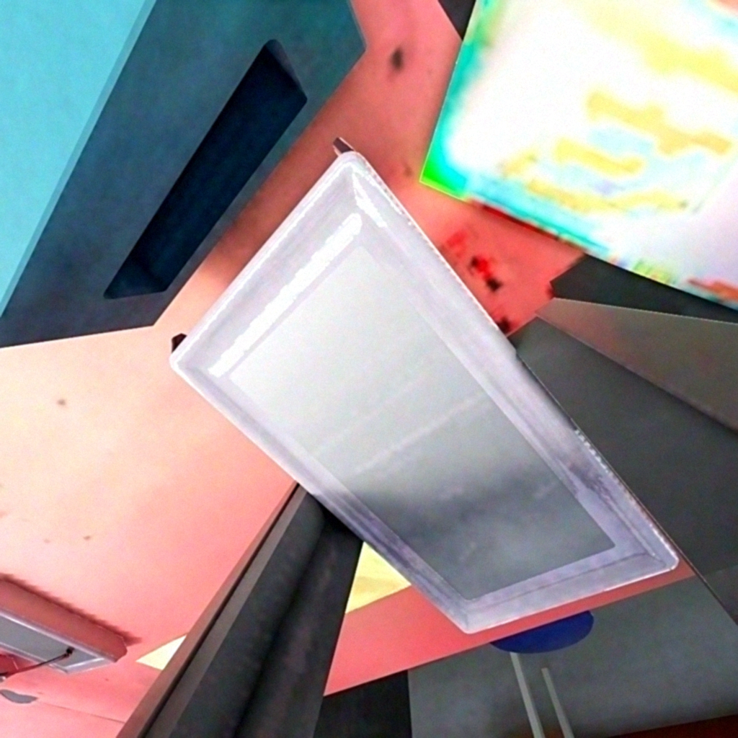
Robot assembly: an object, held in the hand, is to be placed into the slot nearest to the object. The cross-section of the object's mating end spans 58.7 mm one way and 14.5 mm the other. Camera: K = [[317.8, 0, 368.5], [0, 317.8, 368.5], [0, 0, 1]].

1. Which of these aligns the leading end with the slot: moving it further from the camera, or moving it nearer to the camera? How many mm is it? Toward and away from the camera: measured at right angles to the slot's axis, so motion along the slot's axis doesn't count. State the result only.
0.1 mm further
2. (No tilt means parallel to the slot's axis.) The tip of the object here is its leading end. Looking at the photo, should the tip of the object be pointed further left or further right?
It should be pointed further right.
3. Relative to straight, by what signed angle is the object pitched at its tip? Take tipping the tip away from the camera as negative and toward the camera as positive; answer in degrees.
+9°
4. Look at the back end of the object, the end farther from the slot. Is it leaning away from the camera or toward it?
Away
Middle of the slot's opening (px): [201, 201]
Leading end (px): [243, 254]
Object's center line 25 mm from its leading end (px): [328, 343]
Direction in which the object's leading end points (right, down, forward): [-0.67, -0.72, -0.20]
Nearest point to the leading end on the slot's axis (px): [244, 253]
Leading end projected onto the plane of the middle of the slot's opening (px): [199, 201]
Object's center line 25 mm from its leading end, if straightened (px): [321, 349]
